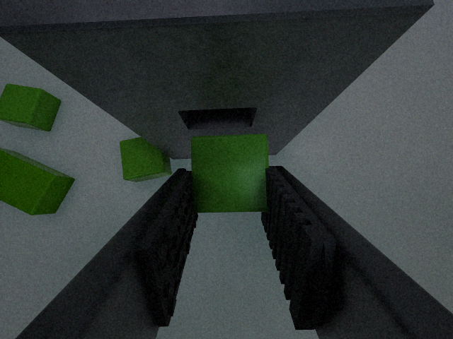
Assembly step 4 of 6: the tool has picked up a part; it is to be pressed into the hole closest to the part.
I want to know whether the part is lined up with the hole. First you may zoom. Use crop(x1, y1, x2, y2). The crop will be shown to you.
crop(110, 110, 290, 290)
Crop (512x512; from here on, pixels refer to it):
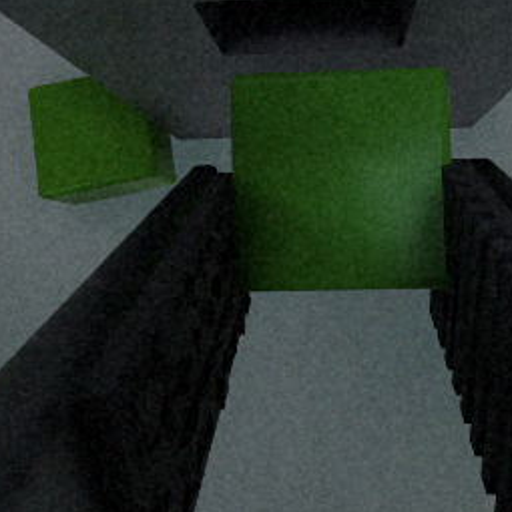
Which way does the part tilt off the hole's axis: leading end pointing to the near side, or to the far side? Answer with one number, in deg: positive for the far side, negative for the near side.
-6
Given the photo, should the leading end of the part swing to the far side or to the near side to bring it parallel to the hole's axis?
far side
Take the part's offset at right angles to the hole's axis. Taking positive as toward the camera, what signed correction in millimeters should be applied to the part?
+2 mm
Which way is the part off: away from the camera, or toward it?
away
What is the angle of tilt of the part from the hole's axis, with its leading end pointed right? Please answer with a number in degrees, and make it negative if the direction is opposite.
+1
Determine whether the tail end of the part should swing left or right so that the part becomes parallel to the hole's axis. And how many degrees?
1° right
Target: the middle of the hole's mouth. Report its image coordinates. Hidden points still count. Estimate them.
(309, 27)
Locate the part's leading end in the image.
(339, 83)
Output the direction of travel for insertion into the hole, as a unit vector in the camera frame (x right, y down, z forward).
[-0.04, -0.98, 0.18]
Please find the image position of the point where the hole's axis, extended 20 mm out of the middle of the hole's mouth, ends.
(314, 161)
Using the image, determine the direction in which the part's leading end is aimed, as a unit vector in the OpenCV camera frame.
[-0.02, -1.00, 0.07]
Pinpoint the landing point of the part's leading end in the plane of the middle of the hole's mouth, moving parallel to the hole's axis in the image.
(337, 31)
